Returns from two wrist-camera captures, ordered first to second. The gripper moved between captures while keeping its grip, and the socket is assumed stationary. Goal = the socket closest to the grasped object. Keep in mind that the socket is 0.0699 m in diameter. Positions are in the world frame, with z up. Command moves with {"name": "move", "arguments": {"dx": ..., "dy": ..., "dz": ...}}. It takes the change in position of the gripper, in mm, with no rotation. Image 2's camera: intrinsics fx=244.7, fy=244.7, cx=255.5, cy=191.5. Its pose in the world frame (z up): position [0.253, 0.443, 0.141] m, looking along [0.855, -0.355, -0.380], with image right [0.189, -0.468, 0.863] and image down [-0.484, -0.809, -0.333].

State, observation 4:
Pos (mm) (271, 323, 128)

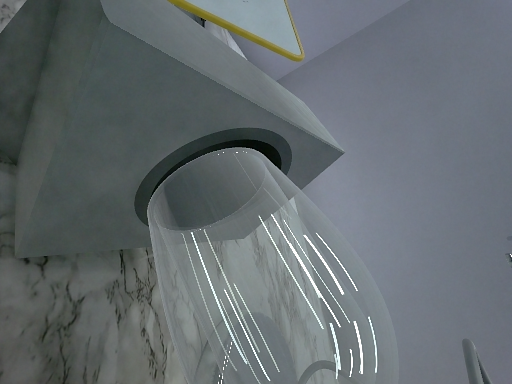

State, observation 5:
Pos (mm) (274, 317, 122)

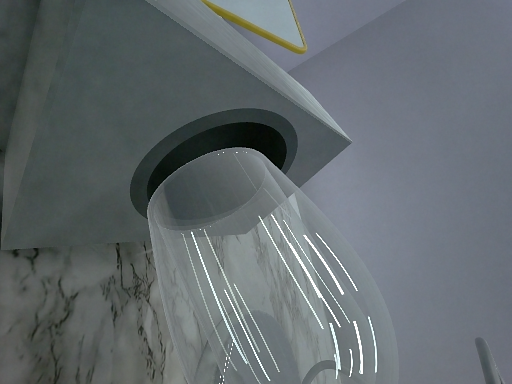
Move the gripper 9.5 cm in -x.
{"name": "move", "arguments": {"dx": -95, "dy": 0, "dz": 0}}
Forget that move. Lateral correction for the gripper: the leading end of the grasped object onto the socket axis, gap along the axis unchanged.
{"name": "move", "arguments": {"dx": 5, "dy": -3, "dz": 5}}
